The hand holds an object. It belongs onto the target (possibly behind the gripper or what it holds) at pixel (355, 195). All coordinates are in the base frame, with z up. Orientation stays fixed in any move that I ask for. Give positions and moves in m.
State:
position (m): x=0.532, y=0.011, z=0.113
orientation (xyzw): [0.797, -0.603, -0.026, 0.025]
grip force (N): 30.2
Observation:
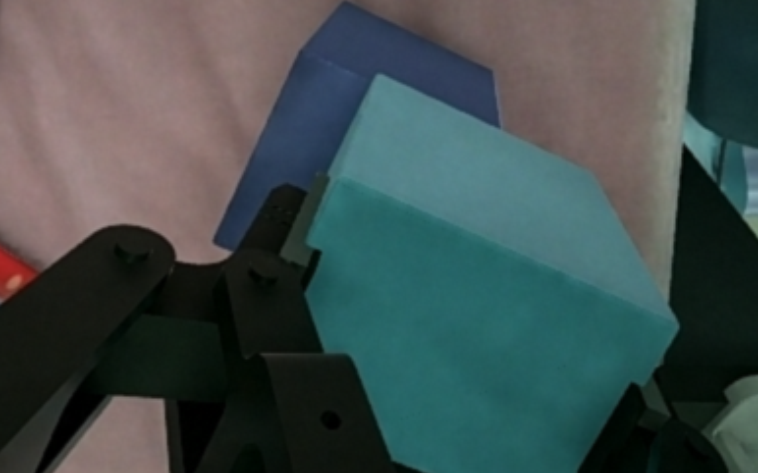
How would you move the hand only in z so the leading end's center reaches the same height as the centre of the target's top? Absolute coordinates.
x=0.532, y=0.011, z=0.107
